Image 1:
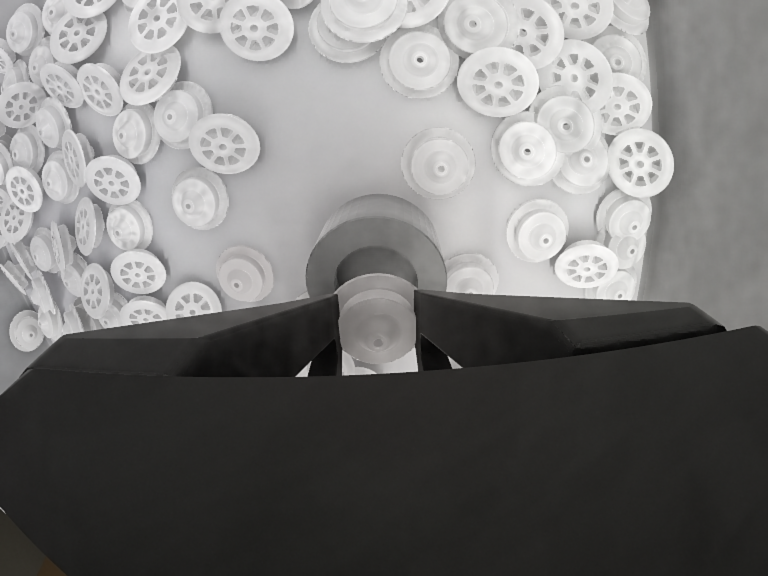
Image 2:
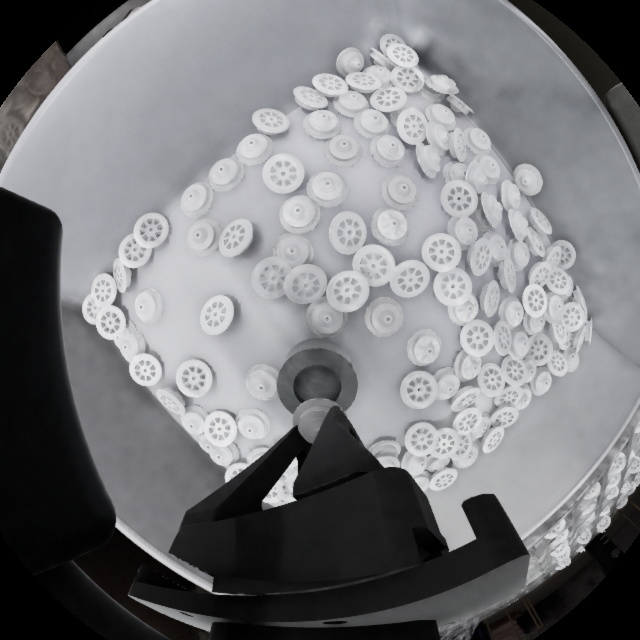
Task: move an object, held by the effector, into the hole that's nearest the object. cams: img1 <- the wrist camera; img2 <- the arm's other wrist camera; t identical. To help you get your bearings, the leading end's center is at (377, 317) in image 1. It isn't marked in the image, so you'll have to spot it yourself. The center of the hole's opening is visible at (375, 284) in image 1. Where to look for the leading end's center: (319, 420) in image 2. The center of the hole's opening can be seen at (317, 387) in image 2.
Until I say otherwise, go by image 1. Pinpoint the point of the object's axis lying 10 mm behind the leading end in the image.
(378, 339)
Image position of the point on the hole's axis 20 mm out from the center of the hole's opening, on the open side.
(372, 316)
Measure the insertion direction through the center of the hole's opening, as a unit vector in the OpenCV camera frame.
[0.03, -0.48, 0.87]
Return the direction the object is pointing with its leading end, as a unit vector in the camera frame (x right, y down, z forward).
[-0.03, -0.48, 0.88]
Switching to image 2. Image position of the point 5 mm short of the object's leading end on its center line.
(319, 426)
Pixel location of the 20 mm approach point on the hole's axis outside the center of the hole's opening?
(317, 401)
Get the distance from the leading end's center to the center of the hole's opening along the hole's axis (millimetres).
30.1
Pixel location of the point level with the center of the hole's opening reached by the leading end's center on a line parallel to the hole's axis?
(319, 396)
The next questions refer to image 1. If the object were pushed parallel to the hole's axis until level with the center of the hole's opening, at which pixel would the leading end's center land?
(381, 269)
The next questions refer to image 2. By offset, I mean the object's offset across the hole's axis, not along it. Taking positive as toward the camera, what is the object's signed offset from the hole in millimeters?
-6.2 mm
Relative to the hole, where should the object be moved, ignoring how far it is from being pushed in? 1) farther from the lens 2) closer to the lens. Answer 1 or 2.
2
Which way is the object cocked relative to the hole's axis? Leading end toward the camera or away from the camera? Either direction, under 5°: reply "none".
none
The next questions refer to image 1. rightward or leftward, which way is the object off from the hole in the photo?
rightward
